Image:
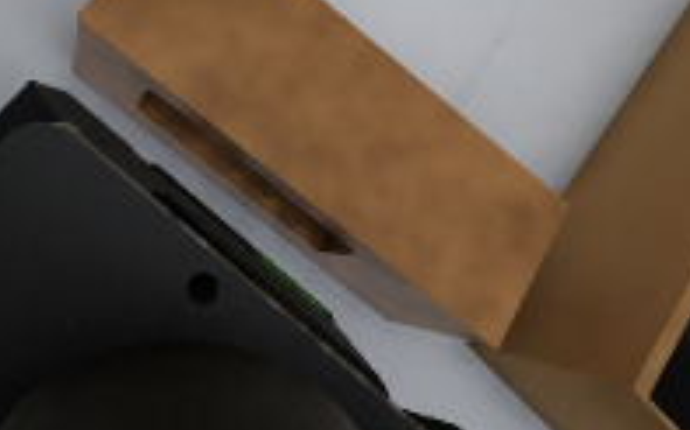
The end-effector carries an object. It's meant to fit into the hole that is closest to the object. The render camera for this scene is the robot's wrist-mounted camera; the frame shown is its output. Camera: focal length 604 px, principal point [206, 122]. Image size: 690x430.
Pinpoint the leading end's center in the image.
[237, 239]
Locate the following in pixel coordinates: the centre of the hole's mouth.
[241, 177]
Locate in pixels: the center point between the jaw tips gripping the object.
[174, 313]
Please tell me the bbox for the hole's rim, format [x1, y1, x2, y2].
[134, 86, 361, 255]
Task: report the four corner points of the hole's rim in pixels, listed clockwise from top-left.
[148, 86], [361, 255], [319, 252], [134, 107]
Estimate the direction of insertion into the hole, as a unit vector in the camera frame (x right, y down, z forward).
[0.58, -0.76, 0.29]
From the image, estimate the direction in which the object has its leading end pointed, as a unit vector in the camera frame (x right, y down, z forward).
[0.62, -0.73, 0.29]
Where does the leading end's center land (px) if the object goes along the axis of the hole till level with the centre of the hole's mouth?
[266, 197]
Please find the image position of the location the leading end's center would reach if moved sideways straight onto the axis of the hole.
[212, 218]
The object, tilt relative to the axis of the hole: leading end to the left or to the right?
Right
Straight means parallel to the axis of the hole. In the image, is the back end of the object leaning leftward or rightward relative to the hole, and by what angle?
Leftward, 3.0°
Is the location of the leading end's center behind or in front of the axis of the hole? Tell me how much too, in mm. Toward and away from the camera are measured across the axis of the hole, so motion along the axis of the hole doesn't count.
Hard to tell from this view: somewhere between 7.0 mm in front and 10.0 mm behind. I'd look again from closer, or from another side.
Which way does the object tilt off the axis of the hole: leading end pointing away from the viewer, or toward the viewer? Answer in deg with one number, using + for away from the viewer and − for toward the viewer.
0.2
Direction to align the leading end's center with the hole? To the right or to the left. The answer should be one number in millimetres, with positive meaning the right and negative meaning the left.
-9.5
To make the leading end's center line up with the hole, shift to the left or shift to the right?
Left
